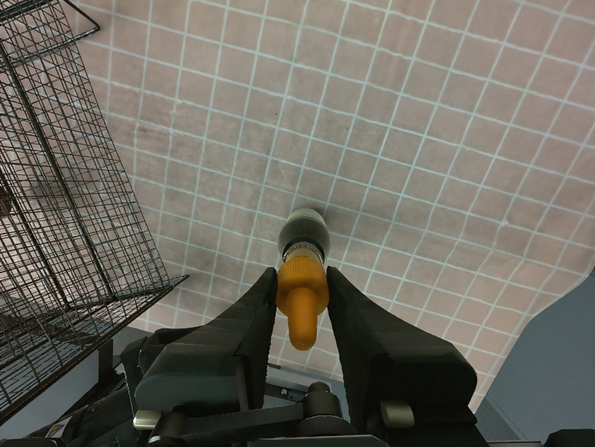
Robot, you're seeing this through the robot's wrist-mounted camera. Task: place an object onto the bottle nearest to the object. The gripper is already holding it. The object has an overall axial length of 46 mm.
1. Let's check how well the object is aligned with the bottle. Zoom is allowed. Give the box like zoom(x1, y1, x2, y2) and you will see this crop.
zoom(240, 250, 370, 380)
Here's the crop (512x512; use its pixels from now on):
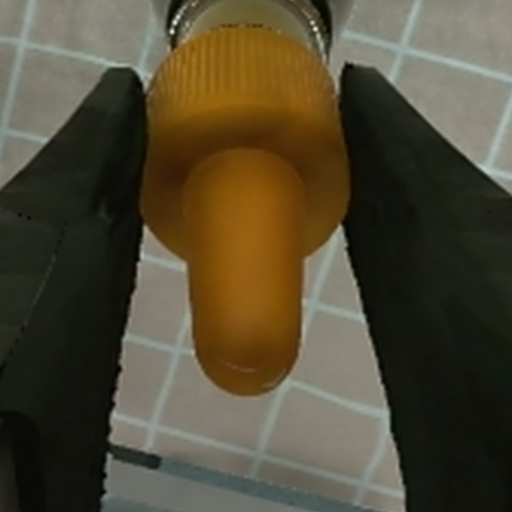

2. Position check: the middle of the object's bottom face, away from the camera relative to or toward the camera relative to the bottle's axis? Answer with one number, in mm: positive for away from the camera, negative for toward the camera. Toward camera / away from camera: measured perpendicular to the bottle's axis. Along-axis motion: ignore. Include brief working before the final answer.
Leading end at [241, 109], bottle at [243, 94]
Gap along the axis ≈ 4.8 mm
Pushed straight on, it lands at [242, 95]
Its miss has a component of 1.0 px away from the camera
Scale that way ≈ 5.52 px/mm
Offset = 1.0 / 5.52 = 0.2 mm
=> 0.2

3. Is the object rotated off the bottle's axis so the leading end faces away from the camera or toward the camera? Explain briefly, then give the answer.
If it were straight, the object would be seen about 27° from end-on
It's seen about 36° from end-on
Its tail end leans 36 - 27 = 9° away from the camera, so its leading end points toward the camera
=> Toward

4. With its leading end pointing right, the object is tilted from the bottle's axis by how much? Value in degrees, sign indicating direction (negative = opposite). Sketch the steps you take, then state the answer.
Leading end at [241, 109]
30 mm back along its center line: [247, 257]
If it were straight, that would be at [232, 226]
The difference has a component of 16.9 px right
At about 8.2 px/mm, that's 16.9 / 8.2 = 2.1 mm
Its tail end leans asin(2.1 / 30) = 4° that way, so its leading end points left
=> -4

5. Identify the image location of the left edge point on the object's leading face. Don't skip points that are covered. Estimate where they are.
[144, 105]

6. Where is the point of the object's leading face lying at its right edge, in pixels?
[337, 113]

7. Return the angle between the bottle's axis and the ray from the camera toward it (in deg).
26°

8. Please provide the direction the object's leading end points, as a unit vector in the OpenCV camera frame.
[0.00, -0.33, 0.94]

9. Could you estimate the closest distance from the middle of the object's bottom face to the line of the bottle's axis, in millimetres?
0.2 mm
